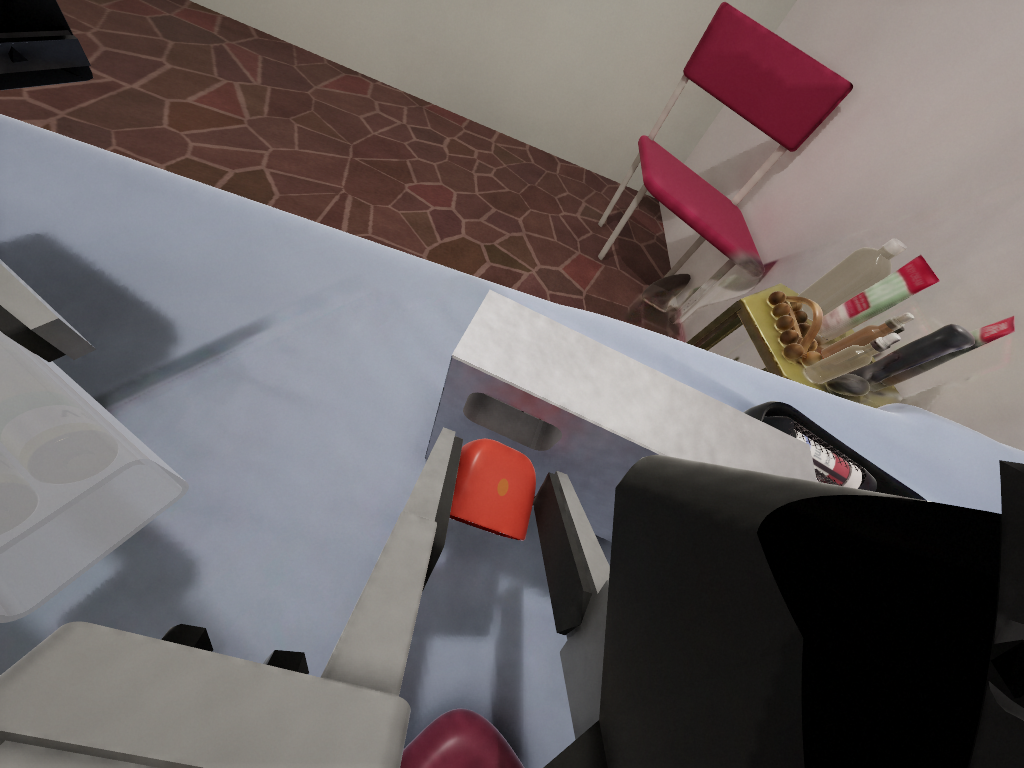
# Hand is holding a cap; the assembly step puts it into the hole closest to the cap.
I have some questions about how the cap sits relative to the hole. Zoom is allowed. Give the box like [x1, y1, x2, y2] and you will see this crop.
[420, 330, 640, 550]
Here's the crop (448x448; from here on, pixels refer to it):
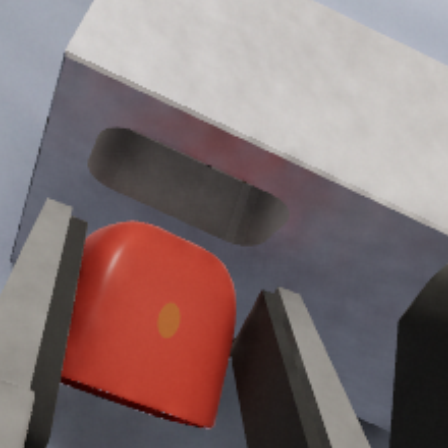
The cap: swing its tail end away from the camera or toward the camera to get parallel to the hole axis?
Toward
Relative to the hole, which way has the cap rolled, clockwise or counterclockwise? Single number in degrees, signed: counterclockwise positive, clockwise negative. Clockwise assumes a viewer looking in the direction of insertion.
-18.3
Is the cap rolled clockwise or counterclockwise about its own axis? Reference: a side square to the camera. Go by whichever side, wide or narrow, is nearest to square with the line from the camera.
Clockwise
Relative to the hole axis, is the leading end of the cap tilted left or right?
Left
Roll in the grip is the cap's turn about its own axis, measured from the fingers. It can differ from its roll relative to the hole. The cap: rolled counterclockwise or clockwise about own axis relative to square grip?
Clockwise
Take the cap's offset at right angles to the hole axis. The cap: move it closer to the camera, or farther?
Closer
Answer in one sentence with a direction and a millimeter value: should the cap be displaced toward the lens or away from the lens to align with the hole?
It should be displaced 4.4 mm toward the lens.
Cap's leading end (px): (167, 239)
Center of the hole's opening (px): (184, 190)
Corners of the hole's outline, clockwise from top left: (105, 117), (302, 208), (251, 253), (81, 175)
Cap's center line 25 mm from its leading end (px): (119, 396)
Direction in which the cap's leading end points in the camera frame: [0.27, -0.85, 0.44]
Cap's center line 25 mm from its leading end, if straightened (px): (110, 389)
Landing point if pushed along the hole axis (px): (181, 202)
